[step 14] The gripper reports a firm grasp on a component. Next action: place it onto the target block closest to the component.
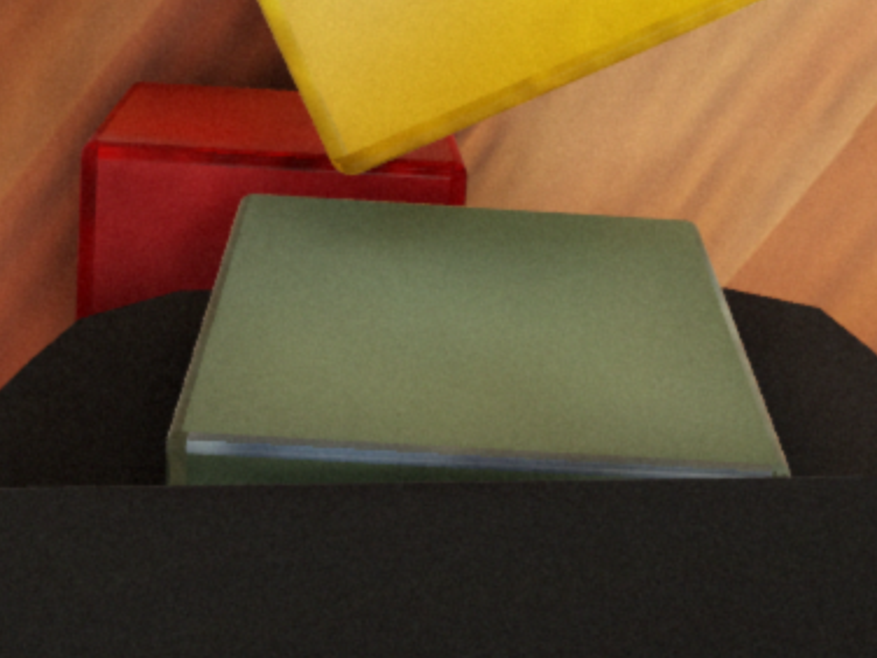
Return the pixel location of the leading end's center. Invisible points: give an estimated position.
(455, 402)
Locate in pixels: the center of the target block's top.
(266, 335)
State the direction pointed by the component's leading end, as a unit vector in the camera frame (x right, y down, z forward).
[0.00, -0.36, 0.93]
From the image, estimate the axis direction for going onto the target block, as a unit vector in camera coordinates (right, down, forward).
[-0.07, -0.18, 0.98]
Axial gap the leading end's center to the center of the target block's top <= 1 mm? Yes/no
No
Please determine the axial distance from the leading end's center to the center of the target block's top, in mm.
19.8
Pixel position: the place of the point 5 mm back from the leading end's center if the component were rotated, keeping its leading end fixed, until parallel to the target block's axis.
(461, 431)
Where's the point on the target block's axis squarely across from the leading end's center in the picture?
(251, 432)
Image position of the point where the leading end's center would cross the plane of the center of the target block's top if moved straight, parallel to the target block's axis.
(437, 311)
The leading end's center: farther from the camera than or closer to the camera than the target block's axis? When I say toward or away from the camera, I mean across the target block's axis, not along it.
Closer
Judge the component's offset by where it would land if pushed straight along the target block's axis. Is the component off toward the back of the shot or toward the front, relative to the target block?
Toward the front
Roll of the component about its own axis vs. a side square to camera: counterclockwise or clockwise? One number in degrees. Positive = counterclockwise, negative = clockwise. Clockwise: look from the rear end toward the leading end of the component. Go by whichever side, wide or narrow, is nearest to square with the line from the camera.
-4
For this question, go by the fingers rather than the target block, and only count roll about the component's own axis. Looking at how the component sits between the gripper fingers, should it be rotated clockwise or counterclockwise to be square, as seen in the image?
Counterclockwise
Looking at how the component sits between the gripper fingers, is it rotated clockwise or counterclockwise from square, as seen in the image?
Clockwise
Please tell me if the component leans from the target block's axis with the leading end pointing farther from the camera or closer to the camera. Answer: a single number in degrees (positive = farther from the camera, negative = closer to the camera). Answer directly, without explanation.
-10
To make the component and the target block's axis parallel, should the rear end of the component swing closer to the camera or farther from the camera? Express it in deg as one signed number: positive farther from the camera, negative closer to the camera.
-10
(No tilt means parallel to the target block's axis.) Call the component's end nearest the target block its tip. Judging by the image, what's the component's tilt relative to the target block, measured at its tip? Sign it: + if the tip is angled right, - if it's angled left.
4°
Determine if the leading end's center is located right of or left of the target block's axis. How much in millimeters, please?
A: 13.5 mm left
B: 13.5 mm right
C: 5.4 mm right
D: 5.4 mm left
B
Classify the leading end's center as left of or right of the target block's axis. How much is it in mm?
13.5 mm right
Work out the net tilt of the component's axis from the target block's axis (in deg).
11
